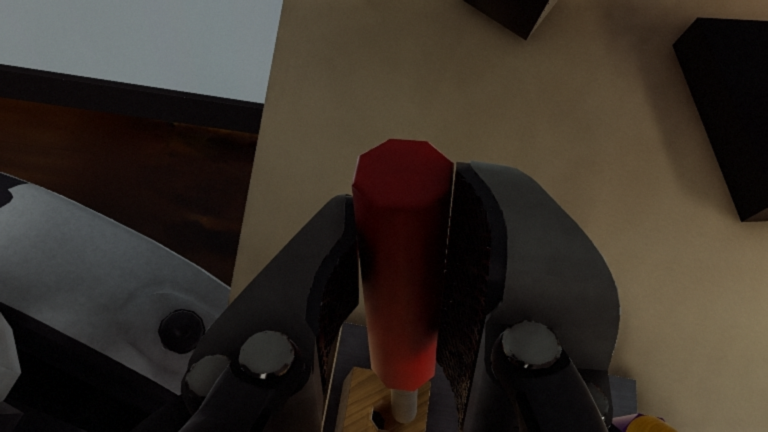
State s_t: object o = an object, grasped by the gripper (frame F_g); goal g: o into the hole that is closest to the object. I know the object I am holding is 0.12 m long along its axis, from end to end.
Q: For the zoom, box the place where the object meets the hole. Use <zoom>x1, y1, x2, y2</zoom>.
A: <zoom>360, 322, 470, 432</zoom>
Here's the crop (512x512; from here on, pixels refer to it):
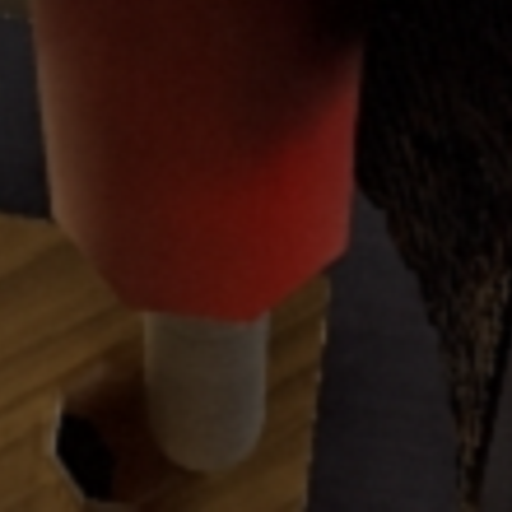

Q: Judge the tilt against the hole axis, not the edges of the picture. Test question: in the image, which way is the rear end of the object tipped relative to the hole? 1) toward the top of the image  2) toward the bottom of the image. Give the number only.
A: 1

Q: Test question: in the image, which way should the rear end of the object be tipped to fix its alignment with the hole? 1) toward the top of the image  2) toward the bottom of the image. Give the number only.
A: 2

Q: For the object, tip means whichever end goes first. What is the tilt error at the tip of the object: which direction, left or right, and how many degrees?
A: Right, 11°

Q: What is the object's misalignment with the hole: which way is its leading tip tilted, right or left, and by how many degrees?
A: Right, 11 degrees
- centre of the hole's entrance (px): (124, 433)
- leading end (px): (206, 417)
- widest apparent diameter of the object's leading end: 115 px
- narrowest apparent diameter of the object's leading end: 113 px
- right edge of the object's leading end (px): (263, 414)
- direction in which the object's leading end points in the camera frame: [0.03, 0.63, 0.78]

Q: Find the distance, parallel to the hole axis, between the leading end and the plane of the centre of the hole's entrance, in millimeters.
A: Hard to tell from nearly end-on: about 0 to 21 mm. A side view would help.
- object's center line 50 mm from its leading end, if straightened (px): (384, 322)
